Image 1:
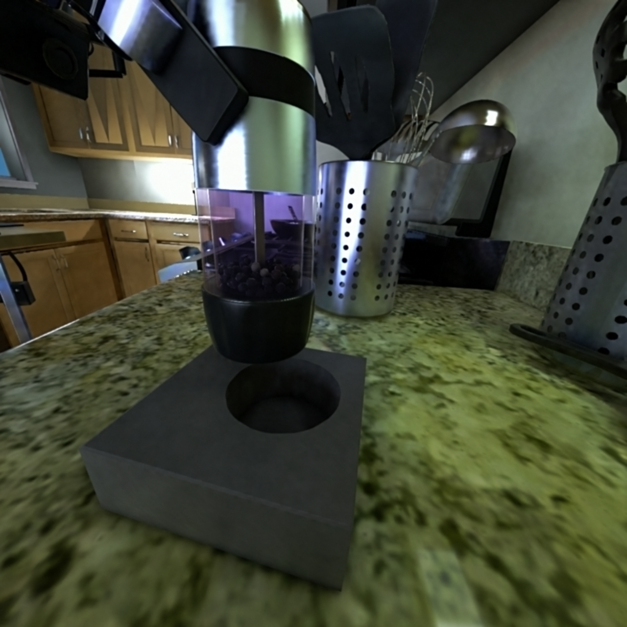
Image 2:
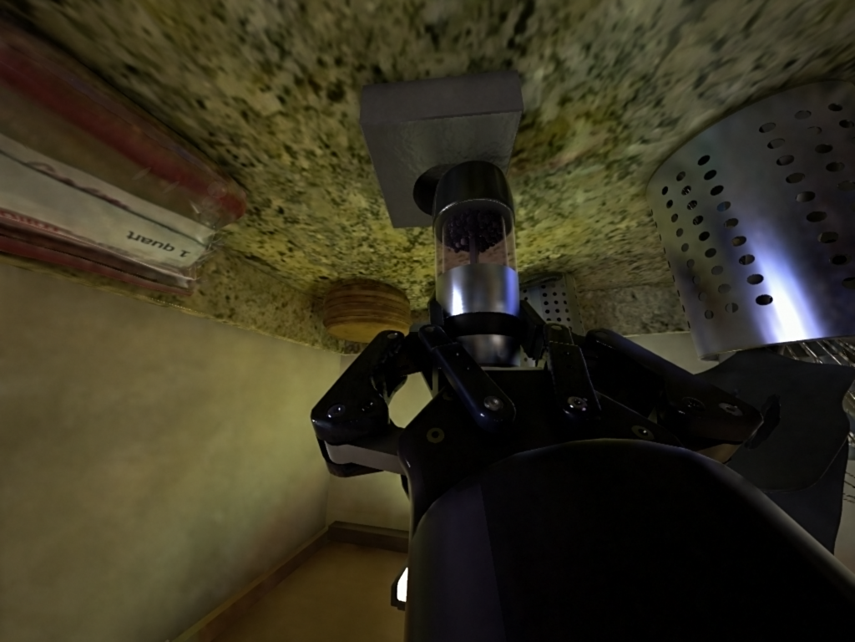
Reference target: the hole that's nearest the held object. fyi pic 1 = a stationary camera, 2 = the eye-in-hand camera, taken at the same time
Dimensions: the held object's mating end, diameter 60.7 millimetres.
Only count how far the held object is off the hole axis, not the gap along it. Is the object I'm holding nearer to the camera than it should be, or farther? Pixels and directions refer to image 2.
It's nearer than it should be.

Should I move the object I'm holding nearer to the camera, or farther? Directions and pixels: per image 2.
I should move it farther.

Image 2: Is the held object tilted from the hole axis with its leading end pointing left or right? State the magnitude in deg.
Right, 1°
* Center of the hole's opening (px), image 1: [284, 388]
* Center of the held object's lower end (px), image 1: [262, 340]
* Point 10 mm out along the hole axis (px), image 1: [284, 372]
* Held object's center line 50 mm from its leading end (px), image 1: [259, 256]
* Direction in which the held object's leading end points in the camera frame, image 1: [-0.05, 0.92, 0.39]
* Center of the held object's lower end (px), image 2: [470, 190]
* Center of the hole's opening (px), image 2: [447, 194]
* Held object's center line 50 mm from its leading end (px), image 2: [473, 245]
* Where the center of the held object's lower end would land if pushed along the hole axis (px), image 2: [469, 173]
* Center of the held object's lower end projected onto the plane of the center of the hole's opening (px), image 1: [262, 364]
